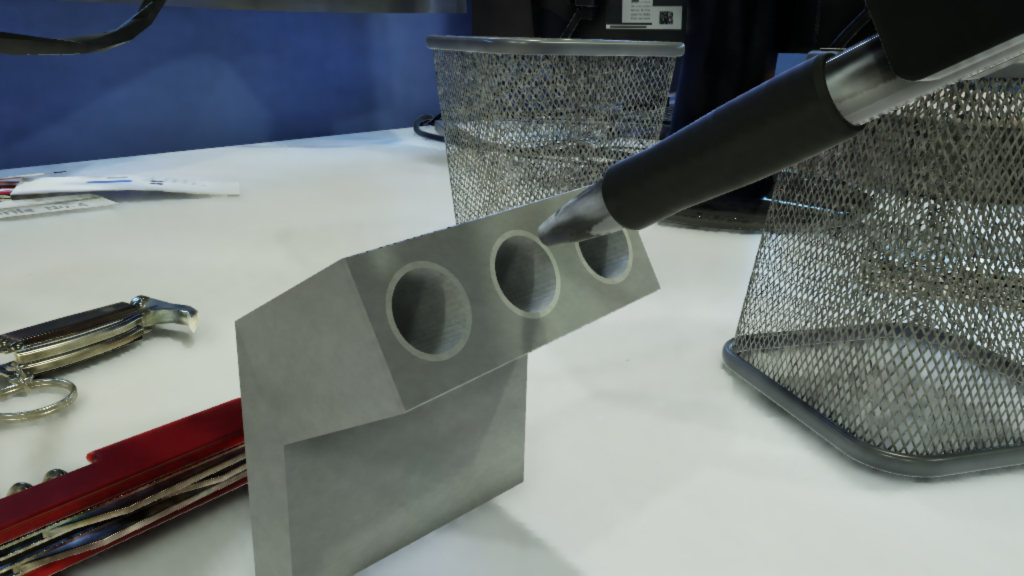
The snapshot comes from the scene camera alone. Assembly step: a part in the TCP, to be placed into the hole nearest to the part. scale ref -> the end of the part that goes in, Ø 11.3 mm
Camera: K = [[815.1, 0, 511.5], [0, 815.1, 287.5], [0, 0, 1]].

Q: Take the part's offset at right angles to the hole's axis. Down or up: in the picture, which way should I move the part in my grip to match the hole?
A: down
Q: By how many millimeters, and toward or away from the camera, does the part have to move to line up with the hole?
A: 3.3 mm toward the camera.
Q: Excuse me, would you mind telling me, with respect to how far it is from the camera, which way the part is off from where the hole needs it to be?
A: Too far from the camera
